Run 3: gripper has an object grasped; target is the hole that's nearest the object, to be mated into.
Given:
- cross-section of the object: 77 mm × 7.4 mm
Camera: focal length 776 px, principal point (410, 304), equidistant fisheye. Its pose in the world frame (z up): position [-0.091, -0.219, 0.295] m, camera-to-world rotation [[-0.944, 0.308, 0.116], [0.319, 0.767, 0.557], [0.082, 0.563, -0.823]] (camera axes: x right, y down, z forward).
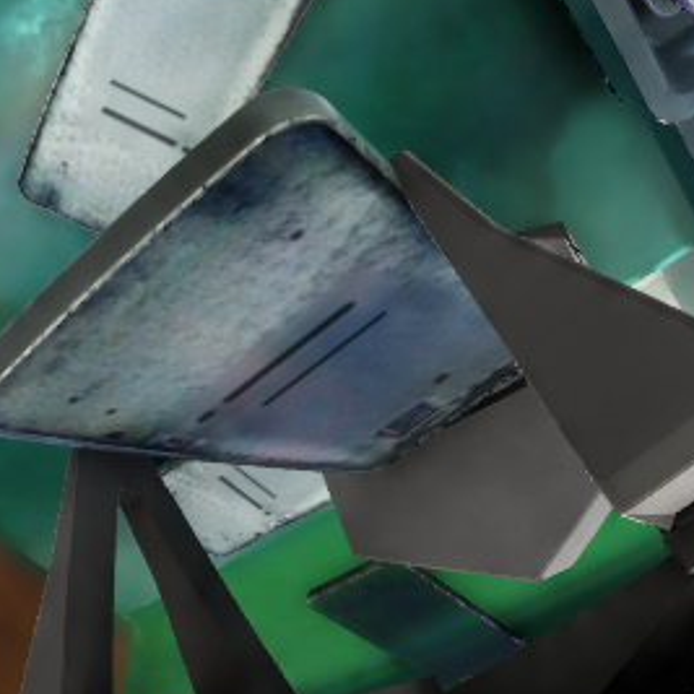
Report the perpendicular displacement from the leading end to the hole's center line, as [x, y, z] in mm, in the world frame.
[1.4, -0.4, -1.1]
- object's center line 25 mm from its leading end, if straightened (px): (431, 392)
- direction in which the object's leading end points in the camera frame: [0.37, 0.23, 0.90]

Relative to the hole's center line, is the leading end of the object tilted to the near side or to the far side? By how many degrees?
far side, 1°

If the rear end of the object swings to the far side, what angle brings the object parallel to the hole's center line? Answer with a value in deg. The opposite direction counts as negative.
1

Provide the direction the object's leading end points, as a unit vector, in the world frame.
[-0.17, 0.79, -0.58]
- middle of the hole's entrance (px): (457, 401)

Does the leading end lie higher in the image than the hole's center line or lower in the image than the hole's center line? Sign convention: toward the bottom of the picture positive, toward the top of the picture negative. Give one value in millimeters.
0.0
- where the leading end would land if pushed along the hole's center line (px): (462, 403)
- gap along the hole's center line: 2.4 mm

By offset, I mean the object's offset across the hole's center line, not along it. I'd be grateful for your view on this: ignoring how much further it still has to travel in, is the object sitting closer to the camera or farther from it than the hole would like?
closer

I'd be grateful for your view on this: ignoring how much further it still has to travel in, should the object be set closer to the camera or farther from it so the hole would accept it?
farther

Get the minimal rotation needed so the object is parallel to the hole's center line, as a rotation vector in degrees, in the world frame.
[1, 1, 1]

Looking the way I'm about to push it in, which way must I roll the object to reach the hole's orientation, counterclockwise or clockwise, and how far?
Clockwise, 8°.

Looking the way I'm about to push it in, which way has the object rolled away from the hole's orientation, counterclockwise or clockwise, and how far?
Counterclockwise, 8°.
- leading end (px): (459, 402)
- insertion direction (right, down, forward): [0.39, 0.23, 0.89]
